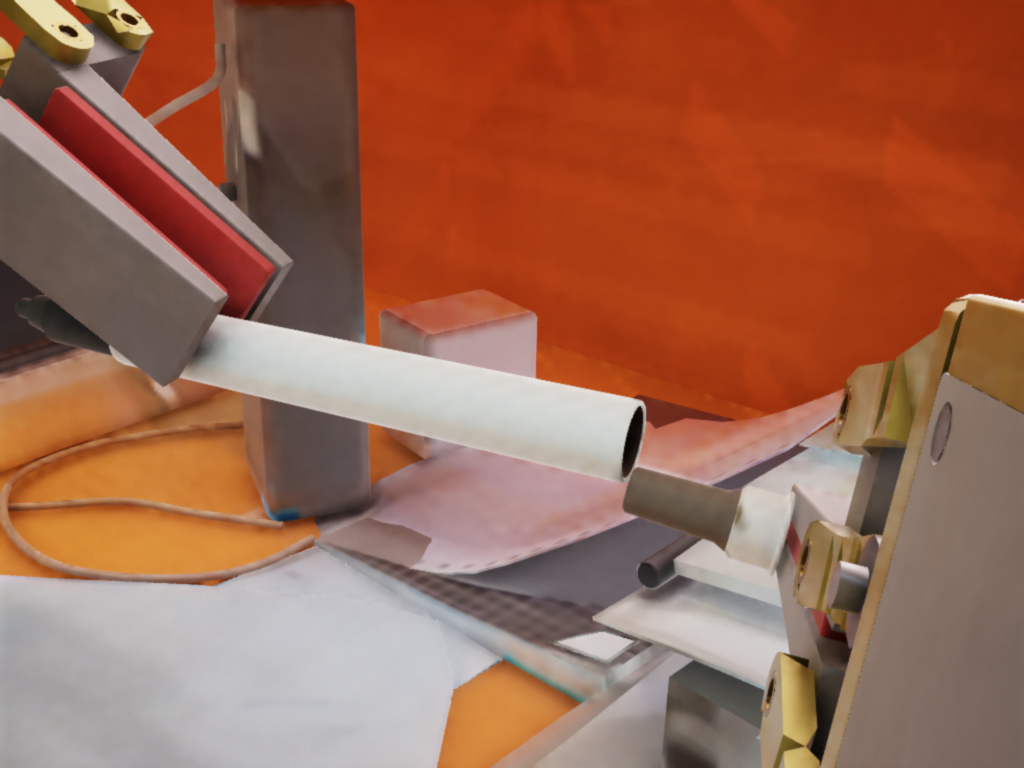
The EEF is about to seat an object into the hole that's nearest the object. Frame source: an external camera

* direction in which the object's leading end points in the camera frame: [-0.95, -0.28, 0.17]
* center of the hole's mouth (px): (633, 442)

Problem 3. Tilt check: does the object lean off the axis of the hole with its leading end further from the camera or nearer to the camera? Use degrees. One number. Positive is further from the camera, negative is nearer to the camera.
-9

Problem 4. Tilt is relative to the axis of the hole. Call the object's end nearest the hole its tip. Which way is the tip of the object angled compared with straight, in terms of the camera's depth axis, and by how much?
Toward the camera, 9°
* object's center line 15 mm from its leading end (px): (712, 513)
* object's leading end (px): (627, 488)
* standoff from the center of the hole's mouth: 1.3 mm
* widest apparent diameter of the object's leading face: 48 px
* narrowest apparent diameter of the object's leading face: 3 px

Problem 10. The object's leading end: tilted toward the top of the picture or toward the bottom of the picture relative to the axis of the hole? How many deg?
up, 4°

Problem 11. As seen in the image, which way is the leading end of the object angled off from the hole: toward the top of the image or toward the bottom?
top
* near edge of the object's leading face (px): (626, 488)
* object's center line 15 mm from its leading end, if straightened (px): (712, 507)
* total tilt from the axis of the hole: 10°
